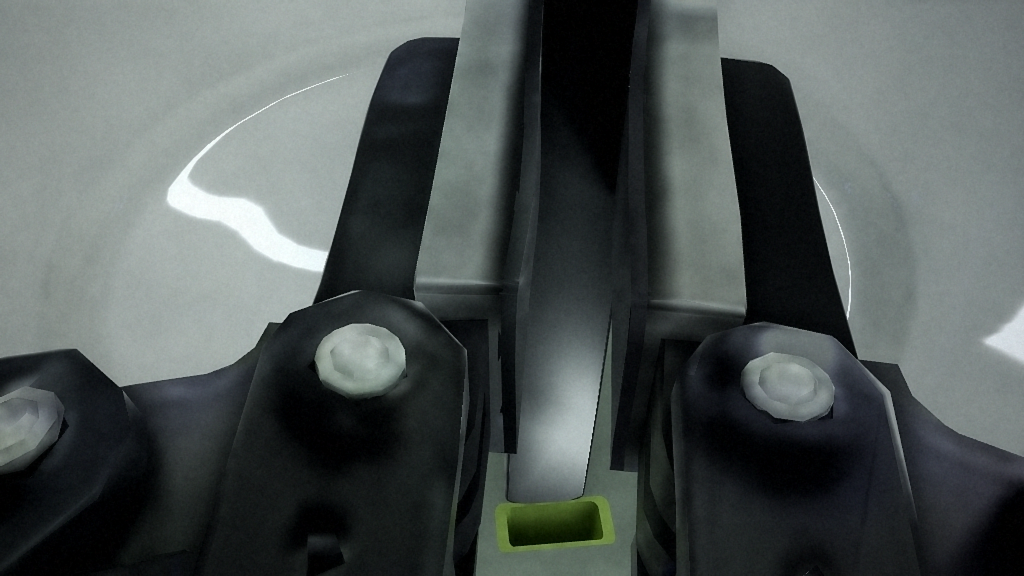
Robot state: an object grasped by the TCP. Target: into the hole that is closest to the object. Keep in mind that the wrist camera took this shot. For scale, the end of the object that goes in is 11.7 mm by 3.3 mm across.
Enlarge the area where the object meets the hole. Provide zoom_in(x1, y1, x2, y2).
zoom_in(370, 216, 730, 576)
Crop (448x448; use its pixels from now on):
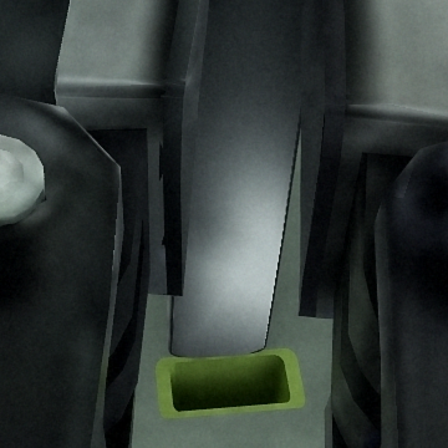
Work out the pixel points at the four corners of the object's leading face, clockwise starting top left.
(165, 337), (262, 331), (266, 353), (168, 359)
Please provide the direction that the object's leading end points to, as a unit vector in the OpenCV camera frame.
[-0.03, 0.76, 0.65]
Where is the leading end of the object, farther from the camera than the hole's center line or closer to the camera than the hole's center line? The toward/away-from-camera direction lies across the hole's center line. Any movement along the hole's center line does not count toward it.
closer
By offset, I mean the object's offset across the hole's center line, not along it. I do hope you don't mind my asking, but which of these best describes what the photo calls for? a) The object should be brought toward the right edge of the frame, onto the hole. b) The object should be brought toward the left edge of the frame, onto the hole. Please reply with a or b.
a
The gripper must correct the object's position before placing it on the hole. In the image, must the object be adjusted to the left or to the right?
To the right
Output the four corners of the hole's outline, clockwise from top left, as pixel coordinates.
(168, 363), (282, 354), (291, 402), (173, 411)
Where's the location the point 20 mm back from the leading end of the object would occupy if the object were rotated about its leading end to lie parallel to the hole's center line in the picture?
(222, 237)
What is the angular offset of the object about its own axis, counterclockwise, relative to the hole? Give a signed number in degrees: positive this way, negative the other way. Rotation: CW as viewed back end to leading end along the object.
0
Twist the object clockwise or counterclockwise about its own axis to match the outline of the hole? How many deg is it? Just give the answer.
0°
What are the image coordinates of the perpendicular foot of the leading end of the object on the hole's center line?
(238, 278)
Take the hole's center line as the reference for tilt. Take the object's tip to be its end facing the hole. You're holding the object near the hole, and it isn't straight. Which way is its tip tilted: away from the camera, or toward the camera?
toward
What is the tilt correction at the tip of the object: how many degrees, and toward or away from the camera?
4° away from the camera
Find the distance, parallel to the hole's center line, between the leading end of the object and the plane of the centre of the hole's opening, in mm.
23.7 mm
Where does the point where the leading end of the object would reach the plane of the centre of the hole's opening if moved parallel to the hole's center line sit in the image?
(209, 446)
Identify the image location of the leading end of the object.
(215, 345)
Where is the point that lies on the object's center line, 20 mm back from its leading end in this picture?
(226, 226)
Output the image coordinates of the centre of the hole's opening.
(229, 382)
